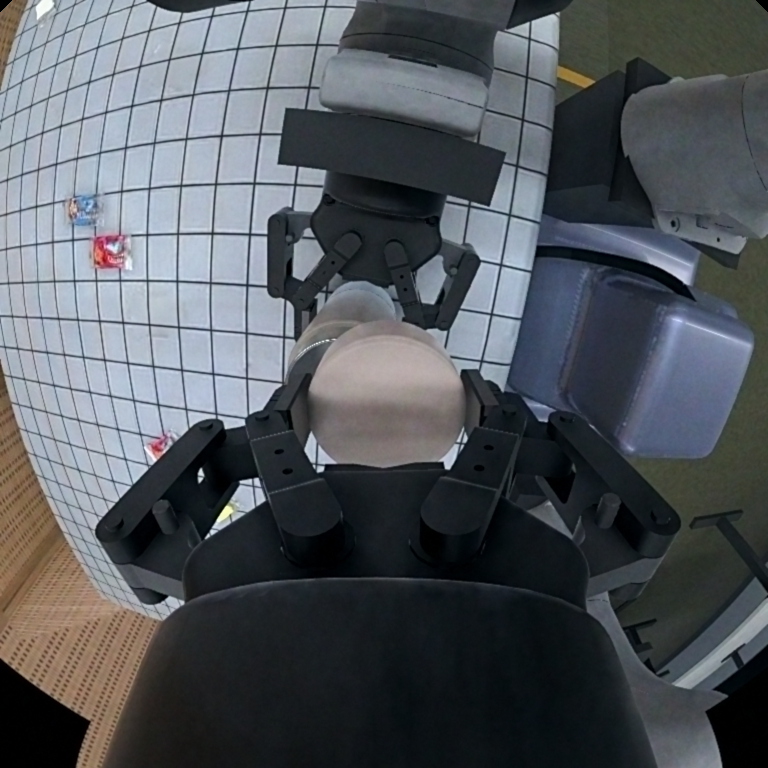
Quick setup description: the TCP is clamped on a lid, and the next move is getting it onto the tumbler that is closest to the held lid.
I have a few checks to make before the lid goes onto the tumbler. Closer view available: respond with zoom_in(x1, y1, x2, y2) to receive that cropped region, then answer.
zoom_in(180, 190, 530, 540)
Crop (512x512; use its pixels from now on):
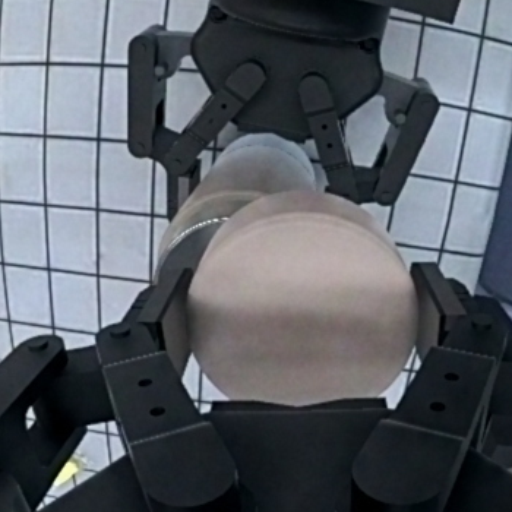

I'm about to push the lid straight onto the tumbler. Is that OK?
No. Move the lid 21 mm to the left and 10 mm further from the camera. Then slide it straight on.
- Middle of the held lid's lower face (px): (302, 290)
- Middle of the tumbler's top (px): (235, 298)
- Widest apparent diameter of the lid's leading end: 205 px
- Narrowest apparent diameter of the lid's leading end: 187 px
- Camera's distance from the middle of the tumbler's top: 17.8 cm
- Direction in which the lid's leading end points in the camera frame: [0.00, -0.40, 0.92]
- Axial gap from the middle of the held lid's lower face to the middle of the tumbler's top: 10 mm
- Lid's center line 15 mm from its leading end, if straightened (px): (302, 312)
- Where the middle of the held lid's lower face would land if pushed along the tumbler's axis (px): (301, 278)
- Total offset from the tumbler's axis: 23 mm
